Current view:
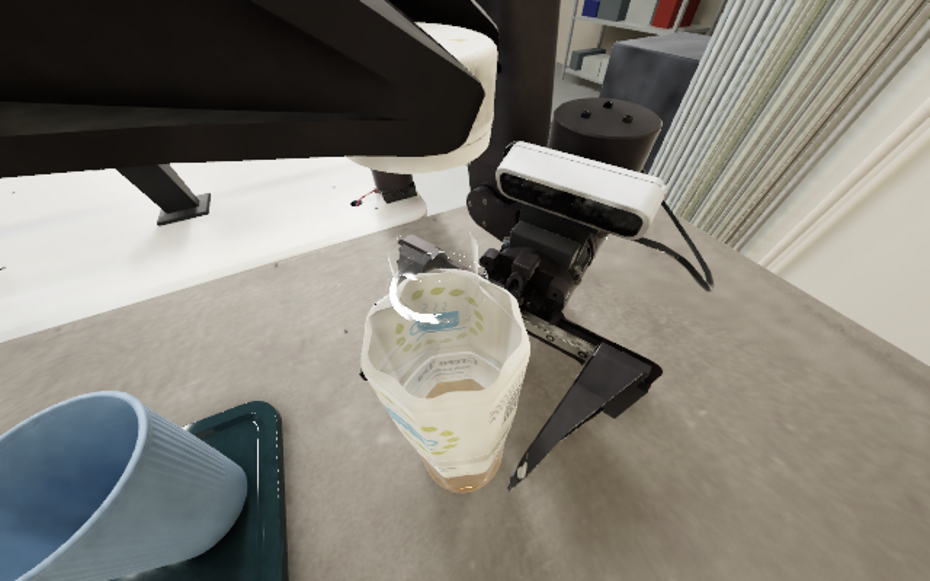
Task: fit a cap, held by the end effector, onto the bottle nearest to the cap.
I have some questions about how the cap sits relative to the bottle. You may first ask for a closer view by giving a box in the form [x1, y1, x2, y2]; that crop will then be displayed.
[330, 60, 570, 300]
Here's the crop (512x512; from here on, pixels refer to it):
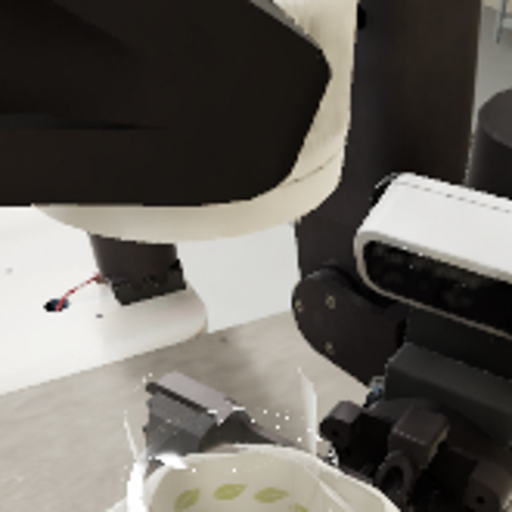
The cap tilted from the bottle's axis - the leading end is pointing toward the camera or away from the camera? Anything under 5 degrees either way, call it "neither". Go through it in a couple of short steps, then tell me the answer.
If it were straight, the cap would be seen about 69° from end-on
It's seen about 67° from end-on
Its top leans 69 - 67 = 2° toward the camera, so its leading end points away from the camera
Final answer: neither
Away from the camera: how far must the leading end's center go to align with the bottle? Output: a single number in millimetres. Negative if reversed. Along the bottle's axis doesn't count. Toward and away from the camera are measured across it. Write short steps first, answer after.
Leading end at (182, 162), bottle at (221, 404)
Gap along the axis ≈ 29.3 mm
Pushed straight on, it lands at (216, 400)
Its miss has a component of 4.2 px away from the camera
Scale that way ≈ 5.06 px/mm
Offset = 4.2 / 5.06 = 0.8 mm
Final answer: -0.8
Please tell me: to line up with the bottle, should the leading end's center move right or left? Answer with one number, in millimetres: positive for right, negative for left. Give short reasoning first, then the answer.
Leading end at (182, 162), bottle at (221, 404)
Gap along the axis ≈ 29.3 mm
Pushed straight on, it lands at (216, 400)
Its miss has a component of 3.6 px left
Scale that way ≈ 7.82 px/mm
Offset = 3.6 / 7.82 = 0.5 mm
Final answer: 0.5
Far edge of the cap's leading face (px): (174, 103)
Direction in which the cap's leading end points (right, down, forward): [-0.03, 0.64, 0.77]
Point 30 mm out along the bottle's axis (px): (186, 157)
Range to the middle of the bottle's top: 8.2 cm
